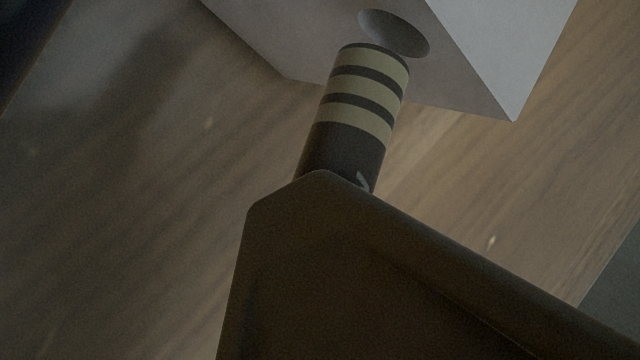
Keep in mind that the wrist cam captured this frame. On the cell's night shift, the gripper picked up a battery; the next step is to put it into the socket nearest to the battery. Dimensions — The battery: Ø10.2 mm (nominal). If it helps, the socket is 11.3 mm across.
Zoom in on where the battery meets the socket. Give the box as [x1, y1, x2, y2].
[280, 0, 520, 240]
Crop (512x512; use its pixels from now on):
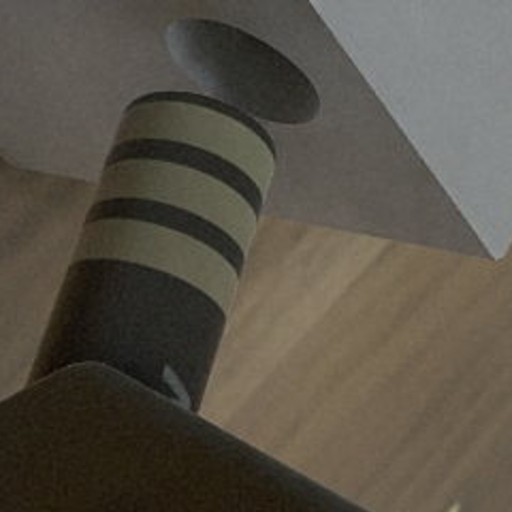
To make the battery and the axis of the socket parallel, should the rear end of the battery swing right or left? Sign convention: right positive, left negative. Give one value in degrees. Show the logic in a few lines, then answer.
Leading end at x=204, y=121
10 mm back along its center line: x=158, y=259
If it were straight, that would be at x=129, y=255
The difference has a component of 27.4 px right
At about 16.22 px/mm, that's 27.4 / 16.22 = 1.7 mm
Its rear end leans asin(1.7 / 10) = 10° that way, so its leading end points left
Final answer: -10
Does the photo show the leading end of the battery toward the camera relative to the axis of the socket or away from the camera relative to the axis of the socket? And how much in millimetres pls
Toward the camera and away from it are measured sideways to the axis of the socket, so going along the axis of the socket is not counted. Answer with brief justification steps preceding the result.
Leading end at x=204, y=121, socket at x=241, y=73
Gap along the axis ≈ 5.0 mm
Pushed straight in, it lands at x=241, y=56
Its miss has a component of 14.8 px toward the camera
Scale that way ≈ 6.52 px/mm
Offset = 14.8 / 6.52 = 2.3 mm
Final answer: 2.3 mm toward
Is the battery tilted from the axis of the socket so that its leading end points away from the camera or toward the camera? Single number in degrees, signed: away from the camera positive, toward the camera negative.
9
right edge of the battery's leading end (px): x=279, y=150
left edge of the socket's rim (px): x=166, y=30
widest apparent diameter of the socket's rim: 173 px
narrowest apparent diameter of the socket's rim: 72 px
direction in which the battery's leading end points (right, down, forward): [0.31, -0.90, 0.30]
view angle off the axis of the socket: 66 degrees
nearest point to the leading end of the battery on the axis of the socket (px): x=205, y=137
